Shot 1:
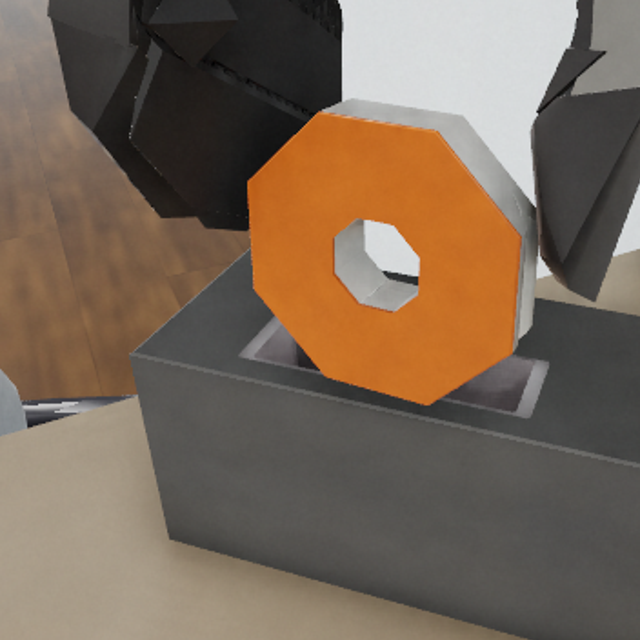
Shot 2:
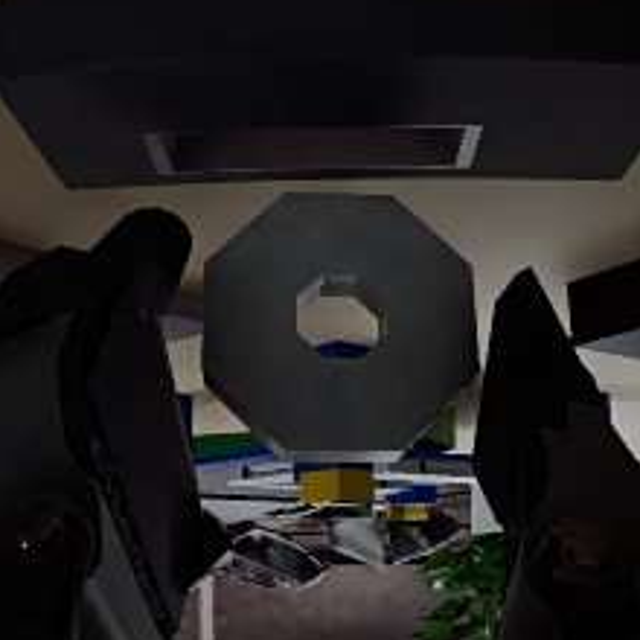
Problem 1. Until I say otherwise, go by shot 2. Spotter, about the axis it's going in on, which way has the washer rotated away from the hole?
Clockwise
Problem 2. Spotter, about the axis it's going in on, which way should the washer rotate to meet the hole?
Counterclockwise
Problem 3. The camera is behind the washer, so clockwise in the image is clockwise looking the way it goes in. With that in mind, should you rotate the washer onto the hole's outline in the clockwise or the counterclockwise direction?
Rotate it in the counterclockwise direction.
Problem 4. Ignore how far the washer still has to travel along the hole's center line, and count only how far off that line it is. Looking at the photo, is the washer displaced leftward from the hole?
No
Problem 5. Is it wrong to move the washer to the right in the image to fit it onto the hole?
Yes
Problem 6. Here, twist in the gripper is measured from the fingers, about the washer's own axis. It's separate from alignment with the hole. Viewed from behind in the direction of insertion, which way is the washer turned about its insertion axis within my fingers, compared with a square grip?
Clockwise
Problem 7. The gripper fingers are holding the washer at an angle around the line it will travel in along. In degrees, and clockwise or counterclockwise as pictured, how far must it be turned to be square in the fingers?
6 degrees, counterclockwise
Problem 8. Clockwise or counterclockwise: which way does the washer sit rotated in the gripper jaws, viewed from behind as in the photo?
Clockwise
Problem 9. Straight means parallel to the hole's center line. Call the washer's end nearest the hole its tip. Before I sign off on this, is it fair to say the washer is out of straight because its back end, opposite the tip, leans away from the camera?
No
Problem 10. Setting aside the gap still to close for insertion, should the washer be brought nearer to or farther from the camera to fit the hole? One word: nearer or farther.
nearer
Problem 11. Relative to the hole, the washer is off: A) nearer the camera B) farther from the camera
B
